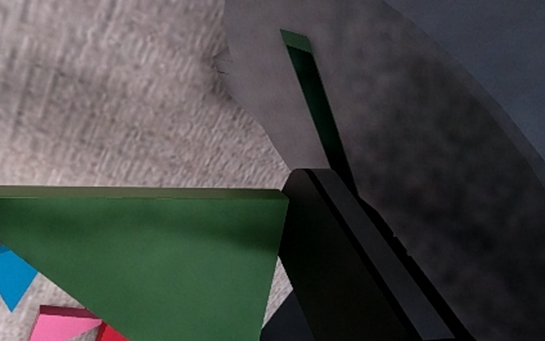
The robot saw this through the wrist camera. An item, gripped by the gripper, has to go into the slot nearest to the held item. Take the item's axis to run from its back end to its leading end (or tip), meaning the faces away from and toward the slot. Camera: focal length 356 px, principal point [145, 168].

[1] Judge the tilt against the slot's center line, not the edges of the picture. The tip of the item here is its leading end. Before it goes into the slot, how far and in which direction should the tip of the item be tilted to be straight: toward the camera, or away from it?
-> 4.0° away from the camera
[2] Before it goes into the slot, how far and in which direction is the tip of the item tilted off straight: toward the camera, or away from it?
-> 4.0° toward the camera
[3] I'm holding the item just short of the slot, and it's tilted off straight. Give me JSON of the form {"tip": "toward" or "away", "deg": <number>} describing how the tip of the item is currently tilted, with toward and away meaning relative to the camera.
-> {"tip": "toward", "deg": 4.0}
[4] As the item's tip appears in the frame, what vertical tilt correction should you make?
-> Tip tilted down
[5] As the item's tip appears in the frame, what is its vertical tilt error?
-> Tip tilted up
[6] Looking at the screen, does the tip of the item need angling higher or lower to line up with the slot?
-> Lower
